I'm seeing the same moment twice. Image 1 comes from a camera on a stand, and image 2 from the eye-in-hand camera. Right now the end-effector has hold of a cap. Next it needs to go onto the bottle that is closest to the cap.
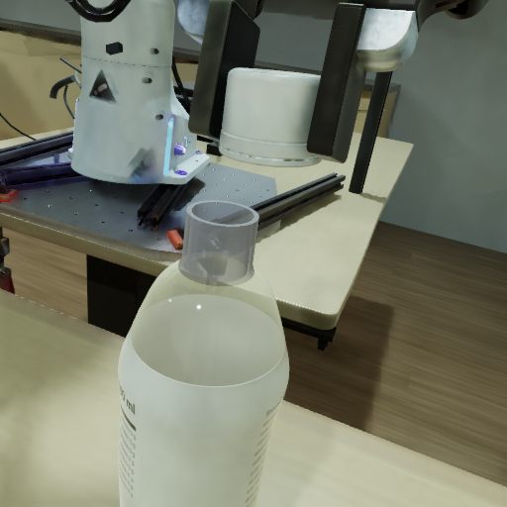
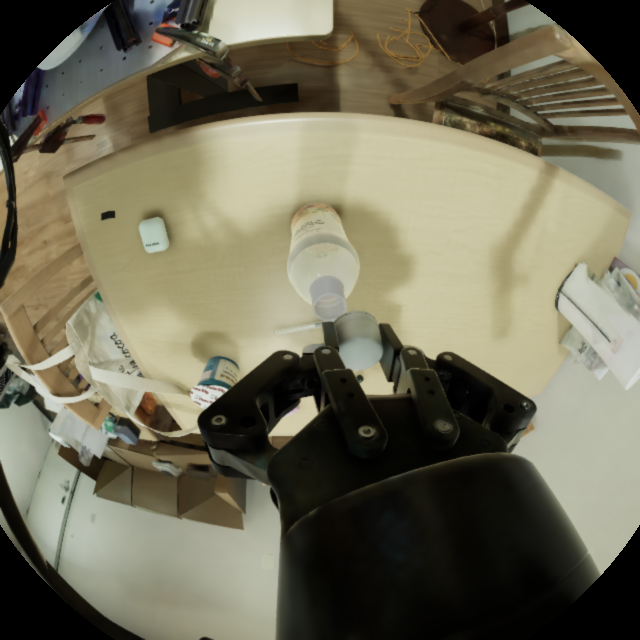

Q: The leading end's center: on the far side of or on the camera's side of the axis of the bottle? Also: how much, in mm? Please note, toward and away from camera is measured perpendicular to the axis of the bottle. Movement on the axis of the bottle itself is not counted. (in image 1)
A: camera's side, 6 mm
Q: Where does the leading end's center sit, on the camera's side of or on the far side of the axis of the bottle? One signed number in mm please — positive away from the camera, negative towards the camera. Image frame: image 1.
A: -6
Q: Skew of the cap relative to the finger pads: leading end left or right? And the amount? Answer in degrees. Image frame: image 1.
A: right, 0.1°
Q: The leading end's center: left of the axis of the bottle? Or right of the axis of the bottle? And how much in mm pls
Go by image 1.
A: right, 13 mm
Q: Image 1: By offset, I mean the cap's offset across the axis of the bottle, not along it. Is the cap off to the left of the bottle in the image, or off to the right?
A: It's off to the right.
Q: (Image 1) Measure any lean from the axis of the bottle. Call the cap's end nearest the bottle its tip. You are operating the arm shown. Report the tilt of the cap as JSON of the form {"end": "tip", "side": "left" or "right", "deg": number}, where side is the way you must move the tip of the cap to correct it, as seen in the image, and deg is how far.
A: {"end": "tip", "side": "left", "deg": 2.7}
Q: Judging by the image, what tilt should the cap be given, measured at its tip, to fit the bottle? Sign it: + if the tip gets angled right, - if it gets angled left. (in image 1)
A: -2.7°
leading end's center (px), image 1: (270, 155)
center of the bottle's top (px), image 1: (223, 212)
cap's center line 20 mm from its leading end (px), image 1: (277, 86)
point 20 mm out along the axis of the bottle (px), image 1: (230, 154)
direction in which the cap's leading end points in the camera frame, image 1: [-0.09, 0.90, 0.42]
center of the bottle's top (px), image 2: (330, 307)
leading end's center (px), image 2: (354, 328)
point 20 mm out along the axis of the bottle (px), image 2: (332, 325)
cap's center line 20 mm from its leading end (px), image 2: (358, 350)
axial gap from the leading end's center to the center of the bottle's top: 23 mm
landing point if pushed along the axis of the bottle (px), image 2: (349, 308)
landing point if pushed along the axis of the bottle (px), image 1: (259, 224)
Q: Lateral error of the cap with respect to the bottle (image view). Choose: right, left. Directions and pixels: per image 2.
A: Right
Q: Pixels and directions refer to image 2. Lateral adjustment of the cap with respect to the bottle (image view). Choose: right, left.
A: Left
